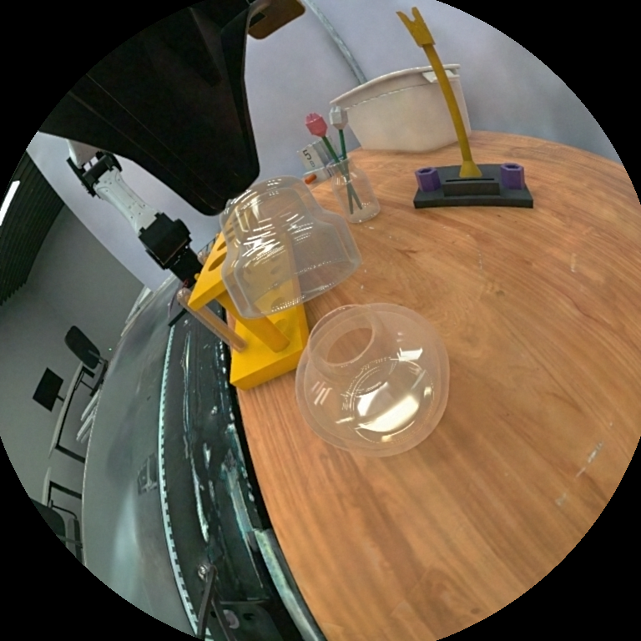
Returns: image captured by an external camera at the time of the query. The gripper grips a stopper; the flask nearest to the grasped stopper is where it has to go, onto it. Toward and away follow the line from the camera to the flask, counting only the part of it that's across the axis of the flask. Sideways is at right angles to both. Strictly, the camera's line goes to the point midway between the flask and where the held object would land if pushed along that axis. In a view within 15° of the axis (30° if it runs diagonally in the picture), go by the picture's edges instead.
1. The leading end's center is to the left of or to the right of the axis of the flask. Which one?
Left

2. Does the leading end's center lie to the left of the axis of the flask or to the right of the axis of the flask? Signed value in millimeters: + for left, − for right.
1.5

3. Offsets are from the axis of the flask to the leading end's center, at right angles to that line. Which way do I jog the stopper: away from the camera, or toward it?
toward

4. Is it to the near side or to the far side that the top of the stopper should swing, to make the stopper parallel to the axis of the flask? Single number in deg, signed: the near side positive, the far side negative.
20

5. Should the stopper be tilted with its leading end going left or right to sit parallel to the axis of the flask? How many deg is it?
Right, 11°

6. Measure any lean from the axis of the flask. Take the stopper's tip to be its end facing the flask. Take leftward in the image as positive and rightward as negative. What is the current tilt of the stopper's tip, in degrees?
11°
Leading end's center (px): [300, 285]
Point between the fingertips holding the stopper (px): [249, 172]
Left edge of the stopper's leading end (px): [241, 314]
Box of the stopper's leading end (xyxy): [241, 258, 363, 320]
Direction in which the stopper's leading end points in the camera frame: [0.39, 0.84, 0.37]
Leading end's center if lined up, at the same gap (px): [305, 283]
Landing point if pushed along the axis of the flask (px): [337, 335]
